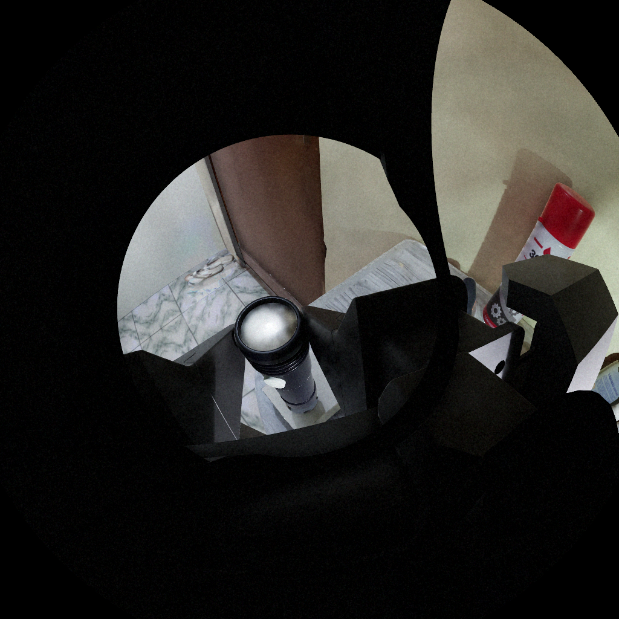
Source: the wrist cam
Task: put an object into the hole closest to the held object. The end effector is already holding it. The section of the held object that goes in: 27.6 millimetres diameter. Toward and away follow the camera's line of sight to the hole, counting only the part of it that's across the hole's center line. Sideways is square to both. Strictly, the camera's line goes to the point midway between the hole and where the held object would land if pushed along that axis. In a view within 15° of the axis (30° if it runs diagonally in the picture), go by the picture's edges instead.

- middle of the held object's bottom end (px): (299, 393)
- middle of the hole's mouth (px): (300, 397)
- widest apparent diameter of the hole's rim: 34 px
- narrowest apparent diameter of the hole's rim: 32 px
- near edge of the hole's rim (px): (307, 412)
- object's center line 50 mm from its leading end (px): (288, 370)
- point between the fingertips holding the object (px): (268, 326)
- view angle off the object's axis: 18 deg
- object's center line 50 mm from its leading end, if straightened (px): (290, 370)
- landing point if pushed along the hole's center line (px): (302, 399)
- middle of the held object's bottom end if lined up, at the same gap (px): (297, 390)
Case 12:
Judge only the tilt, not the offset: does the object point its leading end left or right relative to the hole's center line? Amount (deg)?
right, 1 deg
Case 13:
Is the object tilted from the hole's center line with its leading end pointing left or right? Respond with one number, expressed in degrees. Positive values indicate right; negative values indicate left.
1
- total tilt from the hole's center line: 1 deg
